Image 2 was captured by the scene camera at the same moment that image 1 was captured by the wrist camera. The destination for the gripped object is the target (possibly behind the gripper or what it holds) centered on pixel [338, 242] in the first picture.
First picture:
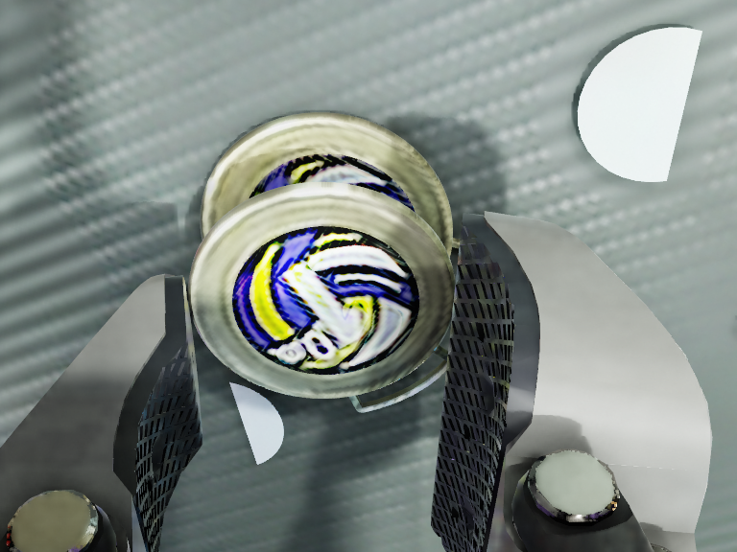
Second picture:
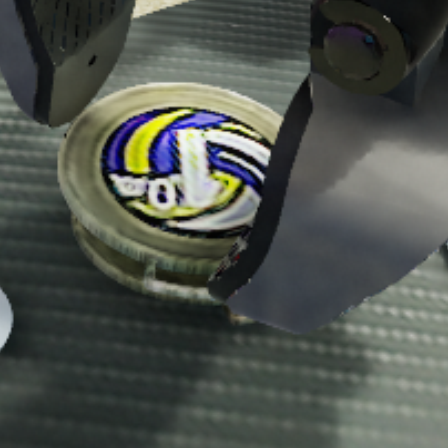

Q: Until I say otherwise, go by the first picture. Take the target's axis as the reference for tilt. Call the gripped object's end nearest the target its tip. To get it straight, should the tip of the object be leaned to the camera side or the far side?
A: Lean it 3.2° to the far side.

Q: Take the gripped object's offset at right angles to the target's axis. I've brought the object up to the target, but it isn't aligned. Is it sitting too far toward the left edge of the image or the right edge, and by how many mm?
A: The right edge, 1 mm

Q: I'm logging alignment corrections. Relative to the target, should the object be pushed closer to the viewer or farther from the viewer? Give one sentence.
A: It should be pushed closer to the viewer.

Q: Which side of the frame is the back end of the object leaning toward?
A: Right

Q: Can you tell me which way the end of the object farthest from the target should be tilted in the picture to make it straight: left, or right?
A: Left

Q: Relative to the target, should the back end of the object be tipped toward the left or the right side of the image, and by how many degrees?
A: Toward the left side, 6.3 degrees
